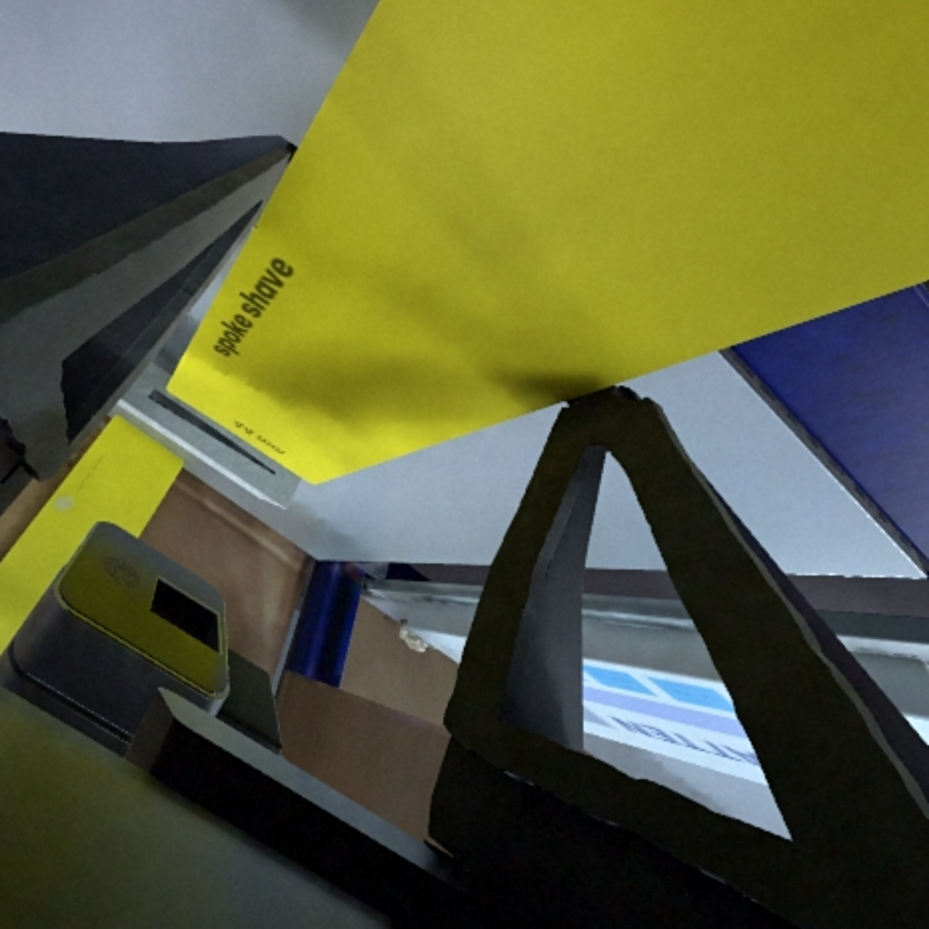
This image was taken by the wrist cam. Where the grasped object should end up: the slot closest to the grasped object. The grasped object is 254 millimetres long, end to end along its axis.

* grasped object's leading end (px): [240, 437]
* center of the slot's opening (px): [216, 433]
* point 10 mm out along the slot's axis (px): [222, 433]

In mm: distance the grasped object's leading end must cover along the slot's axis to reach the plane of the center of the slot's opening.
Can't tell exactly from this far: about 25 to 49 mm. A closer look would settle it.
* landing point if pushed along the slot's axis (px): [213, 434]

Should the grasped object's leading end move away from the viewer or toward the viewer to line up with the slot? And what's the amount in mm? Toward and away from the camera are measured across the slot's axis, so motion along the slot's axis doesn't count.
away, 1.2 mm

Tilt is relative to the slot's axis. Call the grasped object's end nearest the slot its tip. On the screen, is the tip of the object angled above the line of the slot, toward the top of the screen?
No

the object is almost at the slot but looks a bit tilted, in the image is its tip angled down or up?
its tip is angled down.
